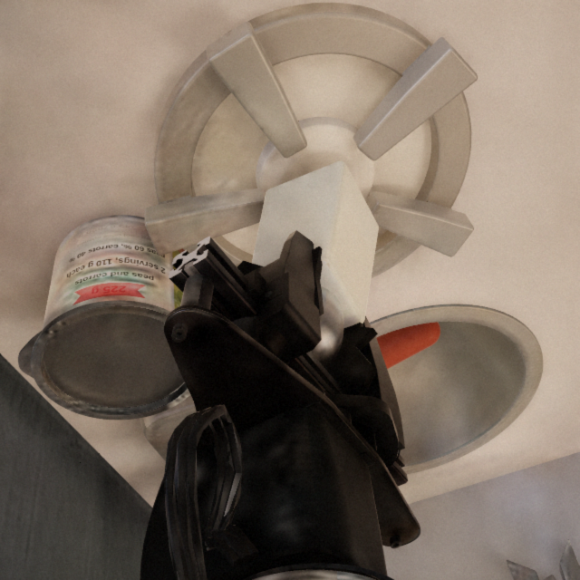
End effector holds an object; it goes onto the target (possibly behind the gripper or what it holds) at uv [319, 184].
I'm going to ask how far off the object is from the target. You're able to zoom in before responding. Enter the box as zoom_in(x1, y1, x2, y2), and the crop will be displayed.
zoom_in(210, 90, 420, 300)
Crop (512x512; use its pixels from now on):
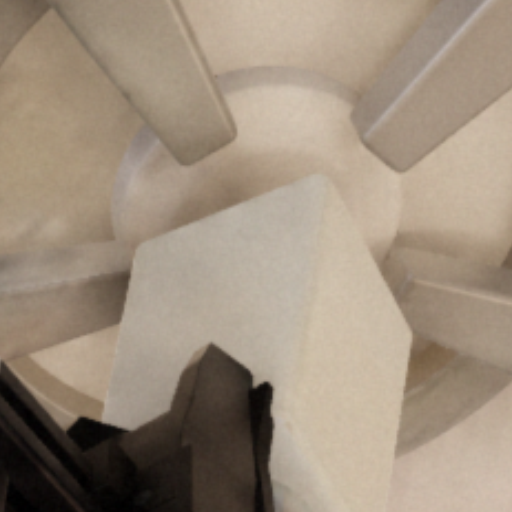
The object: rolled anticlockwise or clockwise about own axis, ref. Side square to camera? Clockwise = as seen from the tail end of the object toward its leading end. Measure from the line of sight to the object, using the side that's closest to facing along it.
Anticlockwise
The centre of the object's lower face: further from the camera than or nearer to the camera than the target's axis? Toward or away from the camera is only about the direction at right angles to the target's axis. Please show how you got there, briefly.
Leading end at (275, 293), target at (267, 231)
Gap along the axis ≈ 18.7 mm
Pushed straight on, it lands at (252, 229)
Its miss has a component of 6.9 px nearer to the camera
Scale that way ≈ 5.03 px/mm
Offset = 6.9 / 5.03 = 1.4 mm
So: Nearer
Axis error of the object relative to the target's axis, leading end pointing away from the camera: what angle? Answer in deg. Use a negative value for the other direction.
6
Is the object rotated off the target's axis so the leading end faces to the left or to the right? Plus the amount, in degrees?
16 deg right
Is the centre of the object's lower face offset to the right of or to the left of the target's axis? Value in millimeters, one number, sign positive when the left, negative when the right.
2.2
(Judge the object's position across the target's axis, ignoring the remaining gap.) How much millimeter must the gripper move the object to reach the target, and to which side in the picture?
2.2 mm to the right
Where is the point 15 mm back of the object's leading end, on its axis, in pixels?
(265, 349)
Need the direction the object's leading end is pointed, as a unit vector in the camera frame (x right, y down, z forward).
[0.14, -0.65, 0.75]
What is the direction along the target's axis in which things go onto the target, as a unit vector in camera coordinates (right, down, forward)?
[-0.16, -0.66, 0.73]
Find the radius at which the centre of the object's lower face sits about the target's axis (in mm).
2.6
